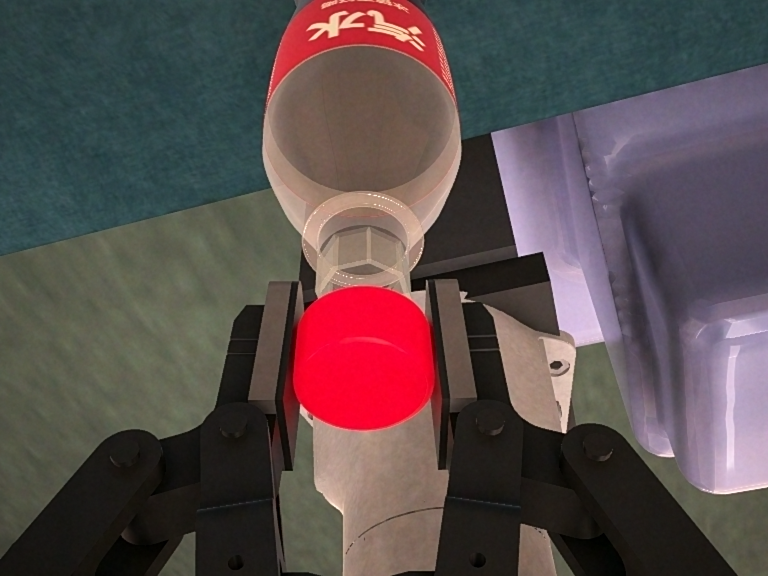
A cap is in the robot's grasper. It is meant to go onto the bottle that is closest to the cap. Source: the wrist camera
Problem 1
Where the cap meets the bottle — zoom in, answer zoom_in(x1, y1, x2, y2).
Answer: zoom_in(240, 100, 590, 450)
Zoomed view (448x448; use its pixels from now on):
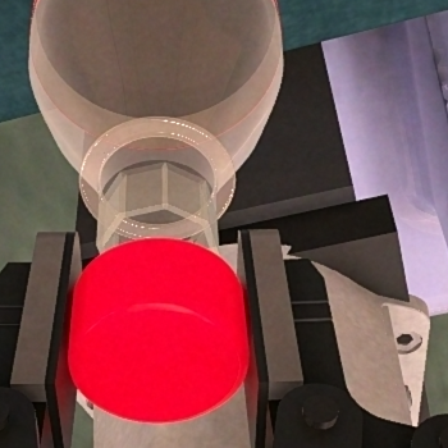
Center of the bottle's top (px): (158,250)
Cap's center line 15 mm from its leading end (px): (158,361)
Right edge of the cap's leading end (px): (242,296)
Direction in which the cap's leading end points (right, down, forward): [-0.02, -0.66, 0.75]
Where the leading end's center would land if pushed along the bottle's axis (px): (158,213)
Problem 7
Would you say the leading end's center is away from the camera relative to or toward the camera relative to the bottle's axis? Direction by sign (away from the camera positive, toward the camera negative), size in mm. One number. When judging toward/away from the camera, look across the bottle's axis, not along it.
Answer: -9
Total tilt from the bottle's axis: 0.6°
